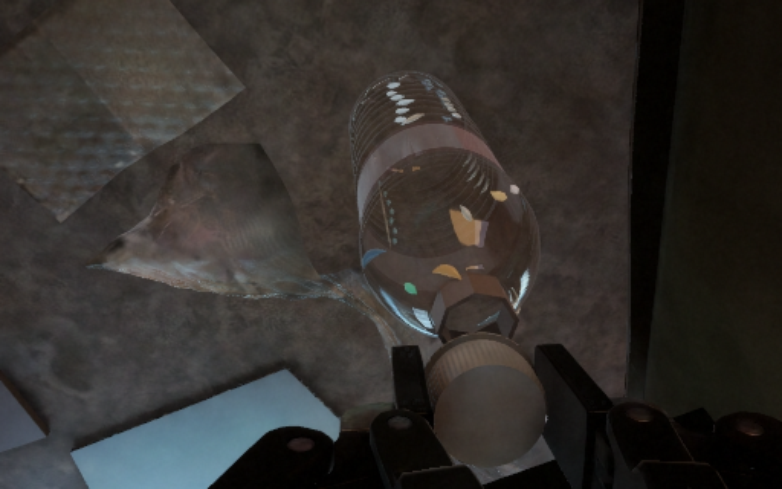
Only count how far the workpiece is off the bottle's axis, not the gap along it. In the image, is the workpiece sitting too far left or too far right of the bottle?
Left
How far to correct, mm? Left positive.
-5.1 mm
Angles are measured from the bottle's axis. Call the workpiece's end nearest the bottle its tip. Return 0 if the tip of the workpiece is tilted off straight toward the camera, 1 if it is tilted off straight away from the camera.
1
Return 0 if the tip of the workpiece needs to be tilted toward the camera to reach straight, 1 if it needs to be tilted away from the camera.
0
